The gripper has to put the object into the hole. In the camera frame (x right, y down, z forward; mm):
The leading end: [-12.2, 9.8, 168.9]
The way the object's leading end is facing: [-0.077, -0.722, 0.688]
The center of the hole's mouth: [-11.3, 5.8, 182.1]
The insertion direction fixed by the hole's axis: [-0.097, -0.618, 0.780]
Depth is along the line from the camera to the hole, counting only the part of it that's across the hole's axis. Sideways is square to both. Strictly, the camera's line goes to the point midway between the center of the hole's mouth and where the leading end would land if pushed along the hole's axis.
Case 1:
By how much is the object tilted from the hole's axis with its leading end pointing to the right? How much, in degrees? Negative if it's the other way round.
1

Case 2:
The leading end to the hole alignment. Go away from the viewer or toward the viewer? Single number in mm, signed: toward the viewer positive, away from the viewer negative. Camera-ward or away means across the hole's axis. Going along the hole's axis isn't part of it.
-5.1

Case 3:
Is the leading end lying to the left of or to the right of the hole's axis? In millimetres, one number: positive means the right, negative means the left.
-2.1

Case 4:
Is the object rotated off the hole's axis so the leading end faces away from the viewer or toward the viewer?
toward
